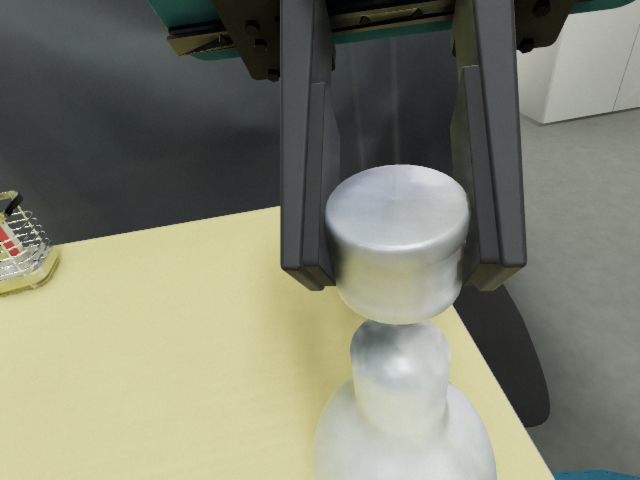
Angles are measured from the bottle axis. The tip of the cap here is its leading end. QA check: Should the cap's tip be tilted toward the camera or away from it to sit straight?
The tip should be tilted 4.8° toward the camera.
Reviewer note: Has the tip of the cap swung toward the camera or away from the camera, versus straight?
The tip has swung 4.8° away from the camera.
